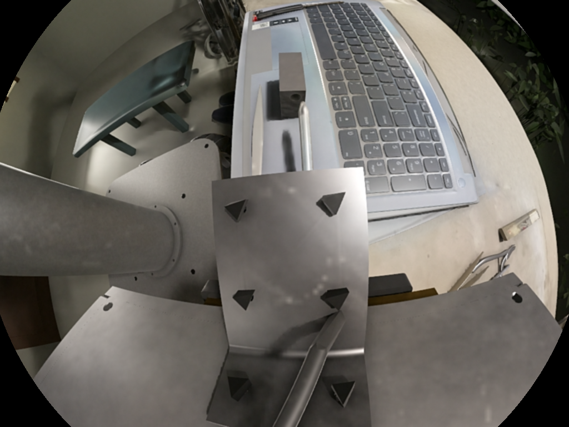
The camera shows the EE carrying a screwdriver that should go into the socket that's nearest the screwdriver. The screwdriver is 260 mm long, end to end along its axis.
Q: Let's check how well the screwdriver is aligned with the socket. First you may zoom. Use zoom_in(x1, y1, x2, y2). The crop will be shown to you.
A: zoom_in(240, 70, 340, 170)
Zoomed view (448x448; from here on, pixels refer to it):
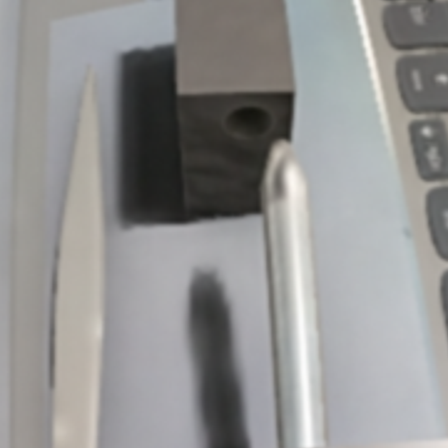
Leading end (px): (280,138)
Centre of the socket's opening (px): (248,122)
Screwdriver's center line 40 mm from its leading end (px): (297,362)
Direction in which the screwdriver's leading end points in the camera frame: [-0.04, -1.00, -0.02]
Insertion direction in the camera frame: [-0.03, -0.99, 0.16]
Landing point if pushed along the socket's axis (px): (275,89)

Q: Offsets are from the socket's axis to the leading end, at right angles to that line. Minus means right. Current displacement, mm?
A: -5.2 mm

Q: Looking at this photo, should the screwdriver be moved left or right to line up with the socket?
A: It should be moved left.

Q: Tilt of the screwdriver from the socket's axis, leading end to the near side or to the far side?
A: Near side

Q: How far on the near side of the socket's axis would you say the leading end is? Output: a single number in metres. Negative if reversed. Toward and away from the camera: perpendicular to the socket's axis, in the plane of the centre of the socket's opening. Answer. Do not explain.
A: 0.0087

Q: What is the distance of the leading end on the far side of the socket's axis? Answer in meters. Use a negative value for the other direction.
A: -0.0087
